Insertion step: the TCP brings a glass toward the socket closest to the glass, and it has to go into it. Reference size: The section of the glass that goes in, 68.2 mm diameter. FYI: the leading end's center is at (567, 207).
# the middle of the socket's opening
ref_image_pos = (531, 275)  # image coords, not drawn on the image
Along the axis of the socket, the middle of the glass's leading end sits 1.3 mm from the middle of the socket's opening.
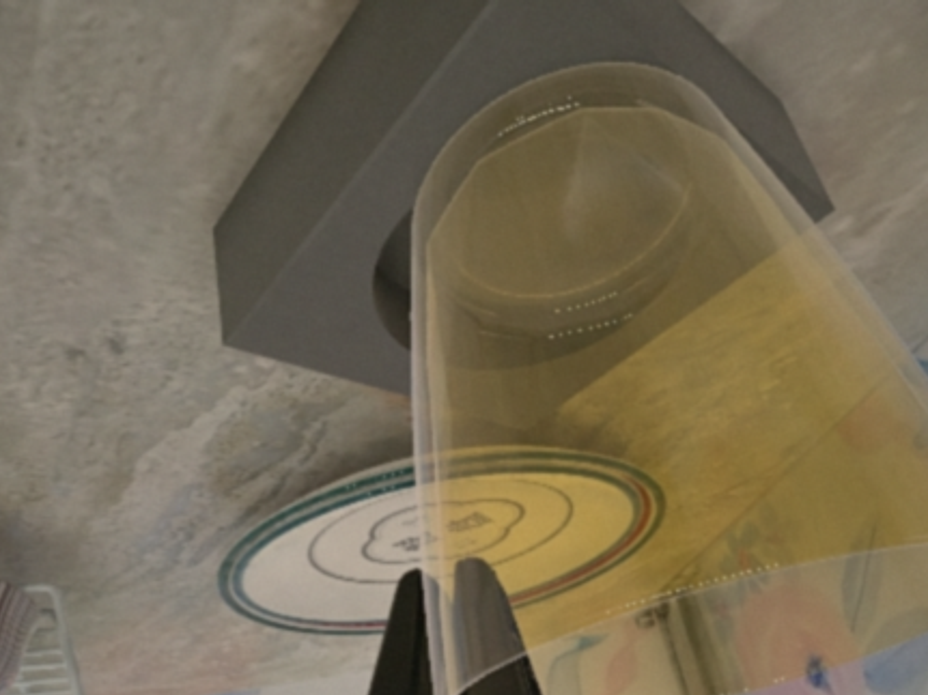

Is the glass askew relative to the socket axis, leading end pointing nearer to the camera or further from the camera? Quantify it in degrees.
further, 1°
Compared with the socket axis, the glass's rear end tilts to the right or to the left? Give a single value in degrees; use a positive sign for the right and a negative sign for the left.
1
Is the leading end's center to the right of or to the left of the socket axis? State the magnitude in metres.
right, 0.0108 m
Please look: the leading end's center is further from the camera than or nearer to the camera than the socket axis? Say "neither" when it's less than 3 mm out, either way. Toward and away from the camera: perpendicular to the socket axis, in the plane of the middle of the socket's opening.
nearer
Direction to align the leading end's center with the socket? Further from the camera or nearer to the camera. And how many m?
further, 0.0175 m
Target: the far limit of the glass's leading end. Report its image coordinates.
(591, 301)
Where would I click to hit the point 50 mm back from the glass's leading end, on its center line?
(640, 424)
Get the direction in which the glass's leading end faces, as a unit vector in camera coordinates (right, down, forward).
[-0.20, -0.89, 0.41]
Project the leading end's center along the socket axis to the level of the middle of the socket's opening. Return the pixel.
(565, 202)
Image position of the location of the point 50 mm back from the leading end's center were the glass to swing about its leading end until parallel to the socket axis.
(638, 428)
